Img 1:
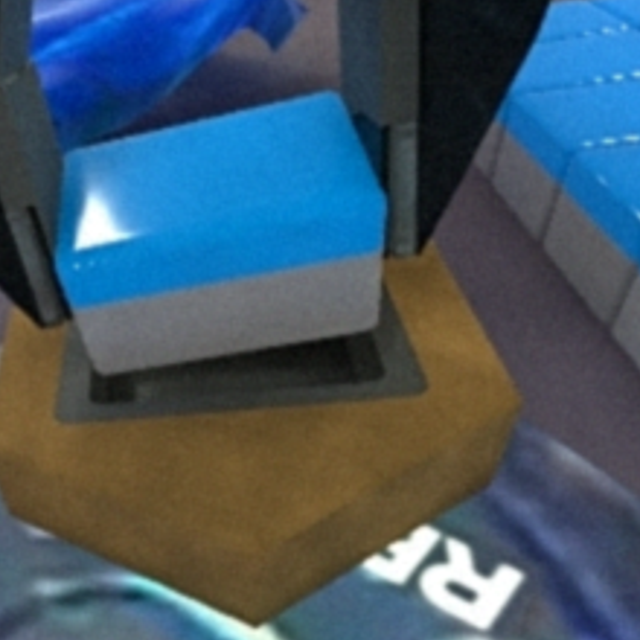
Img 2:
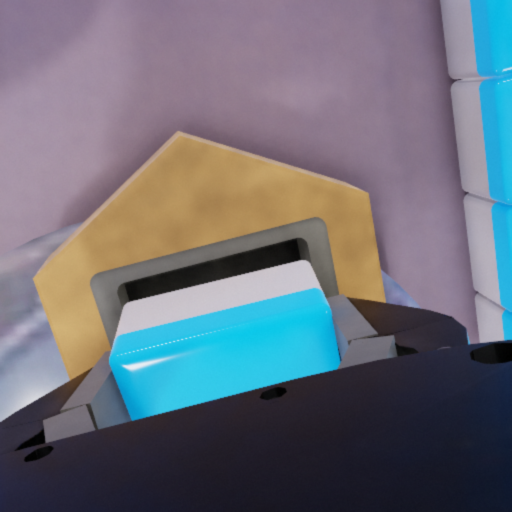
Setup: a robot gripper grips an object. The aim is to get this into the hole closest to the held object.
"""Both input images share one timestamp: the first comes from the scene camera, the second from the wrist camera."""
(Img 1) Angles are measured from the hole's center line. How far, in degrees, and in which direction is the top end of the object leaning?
5° to the left

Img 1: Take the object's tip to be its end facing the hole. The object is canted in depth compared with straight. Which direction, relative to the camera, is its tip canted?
Away from the camera
